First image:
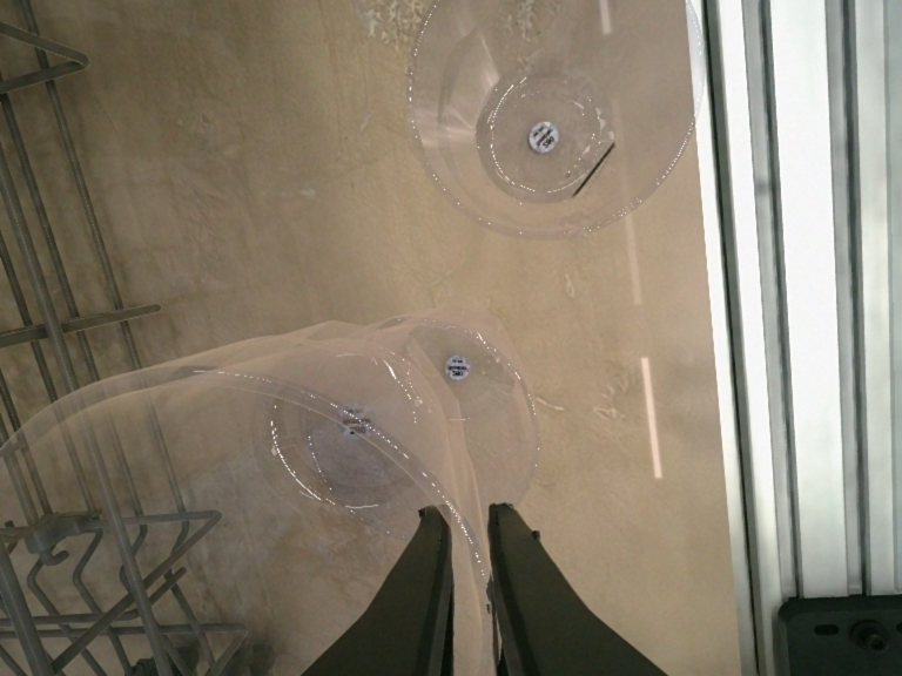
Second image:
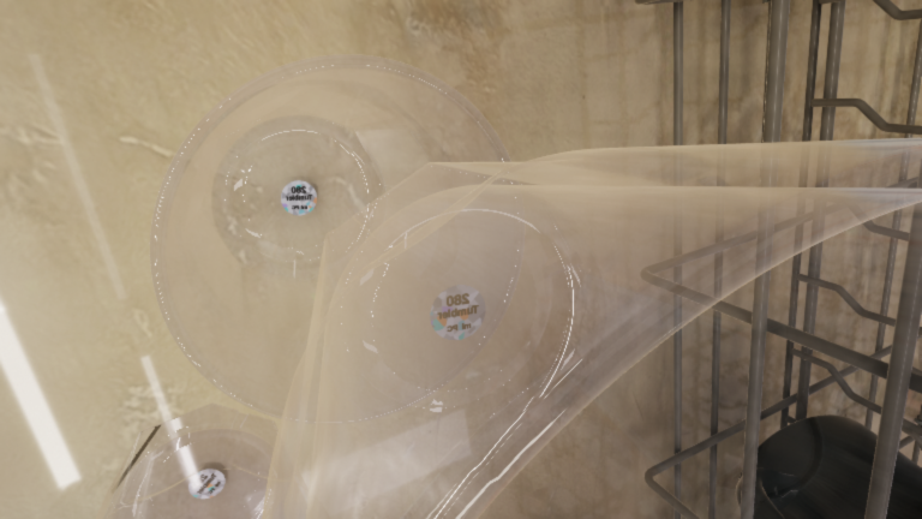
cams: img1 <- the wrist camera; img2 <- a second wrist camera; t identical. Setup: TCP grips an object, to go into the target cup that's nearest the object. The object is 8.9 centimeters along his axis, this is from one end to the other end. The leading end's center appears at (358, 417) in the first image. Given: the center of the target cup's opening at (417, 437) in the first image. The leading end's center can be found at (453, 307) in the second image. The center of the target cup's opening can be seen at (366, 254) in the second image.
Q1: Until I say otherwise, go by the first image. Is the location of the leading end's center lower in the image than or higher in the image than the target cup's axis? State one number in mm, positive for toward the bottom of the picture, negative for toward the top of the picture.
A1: -11
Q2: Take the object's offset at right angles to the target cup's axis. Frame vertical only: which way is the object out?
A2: Toward the top
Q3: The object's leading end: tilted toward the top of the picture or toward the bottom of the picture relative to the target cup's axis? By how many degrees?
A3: down, 1°
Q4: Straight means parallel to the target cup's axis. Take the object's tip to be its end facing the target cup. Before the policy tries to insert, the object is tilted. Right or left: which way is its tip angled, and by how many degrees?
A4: Left, 7 degrees
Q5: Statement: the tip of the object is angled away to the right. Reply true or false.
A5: false
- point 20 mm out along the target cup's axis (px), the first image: (402, 464)
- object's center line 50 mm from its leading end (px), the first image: (307, 498)
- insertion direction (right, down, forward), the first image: [0.17, -0.22, 0.96]
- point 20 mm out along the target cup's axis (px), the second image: (396, 279)
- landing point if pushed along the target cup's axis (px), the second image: (433, 292)
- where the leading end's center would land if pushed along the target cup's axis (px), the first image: (370, 405)
